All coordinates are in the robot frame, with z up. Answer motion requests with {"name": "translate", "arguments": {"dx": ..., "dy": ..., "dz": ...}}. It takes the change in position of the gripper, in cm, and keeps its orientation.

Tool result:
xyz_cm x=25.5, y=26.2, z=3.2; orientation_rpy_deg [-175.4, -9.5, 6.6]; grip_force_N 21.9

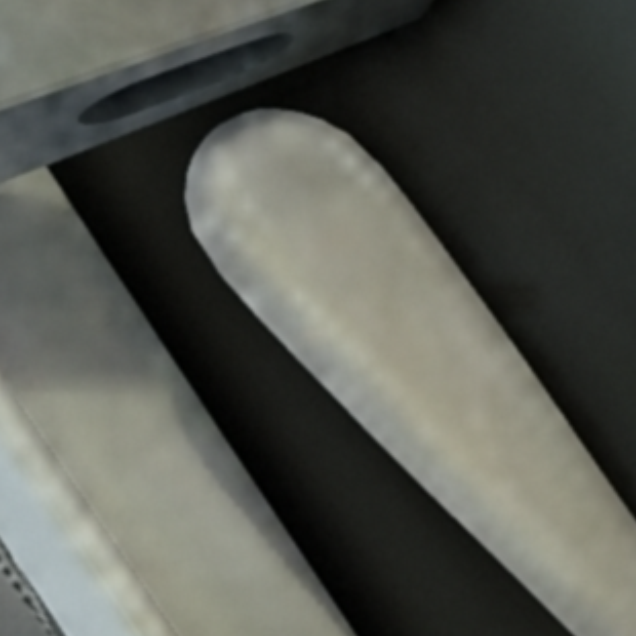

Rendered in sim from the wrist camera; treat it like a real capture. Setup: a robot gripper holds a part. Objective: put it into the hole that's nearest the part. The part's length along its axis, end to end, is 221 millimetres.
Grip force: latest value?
21.9 N
